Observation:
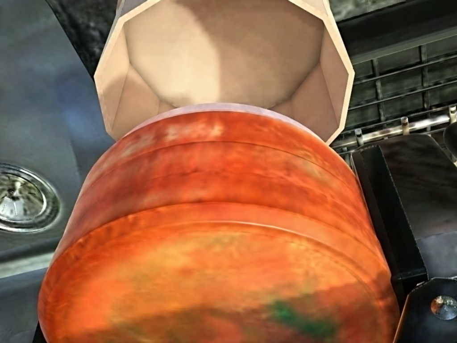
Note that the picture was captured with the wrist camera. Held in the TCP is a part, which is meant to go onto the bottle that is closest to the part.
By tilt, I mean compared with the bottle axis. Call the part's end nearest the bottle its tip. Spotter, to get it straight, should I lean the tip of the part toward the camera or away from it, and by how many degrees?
Toward the camera, 3.9°
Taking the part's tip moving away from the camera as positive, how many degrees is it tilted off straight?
3.9°
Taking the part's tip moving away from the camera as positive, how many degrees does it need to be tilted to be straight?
-3.9°
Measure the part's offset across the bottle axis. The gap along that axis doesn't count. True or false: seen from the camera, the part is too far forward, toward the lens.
False
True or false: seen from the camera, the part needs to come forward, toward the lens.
True
